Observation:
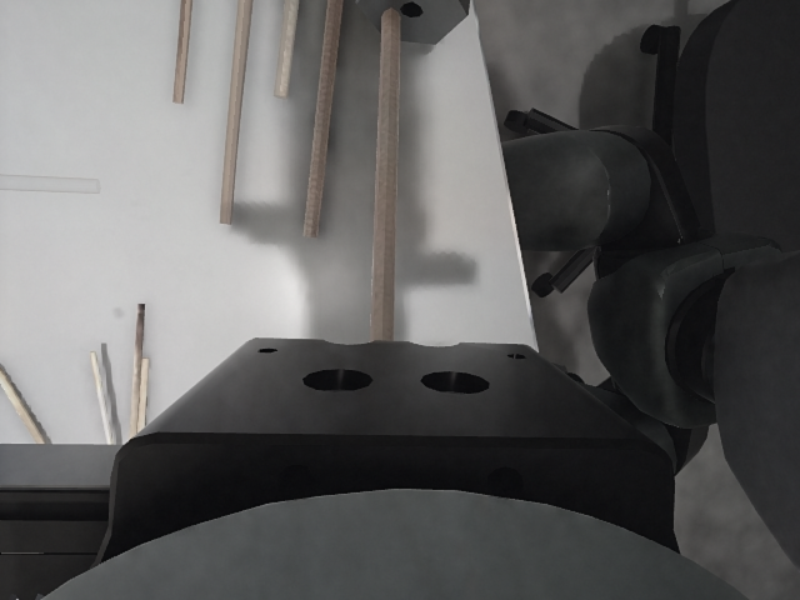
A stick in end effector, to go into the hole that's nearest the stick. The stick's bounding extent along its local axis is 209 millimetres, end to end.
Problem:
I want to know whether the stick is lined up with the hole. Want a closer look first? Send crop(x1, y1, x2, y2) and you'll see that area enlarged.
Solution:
crop(330, 0, 460, 130)
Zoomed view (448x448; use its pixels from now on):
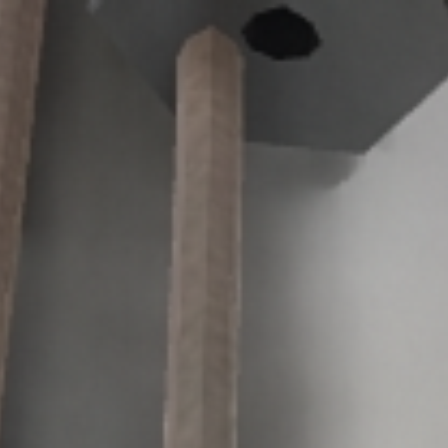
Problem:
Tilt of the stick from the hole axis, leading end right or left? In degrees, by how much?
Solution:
Left, 4°
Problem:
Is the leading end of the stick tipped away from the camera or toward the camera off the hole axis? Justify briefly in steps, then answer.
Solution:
If it were straight, the stick would be seen about 53° from end-on
It's seen about 40° from end-on
Its rear end leans 53 - 40 = 13° toward the camera, so its leading end points away from the camera
Answer: Away
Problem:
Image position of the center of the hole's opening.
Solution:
(282, 35)
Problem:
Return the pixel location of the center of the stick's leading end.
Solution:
(210, 56)
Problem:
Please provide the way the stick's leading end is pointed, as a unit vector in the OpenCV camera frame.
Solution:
[0.01, -0.95, 0.31]
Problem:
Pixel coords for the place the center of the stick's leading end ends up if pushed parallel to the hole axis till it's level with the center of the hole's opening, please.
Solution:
(213, 27)
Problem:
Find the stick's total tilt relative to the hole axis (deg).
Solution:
14°
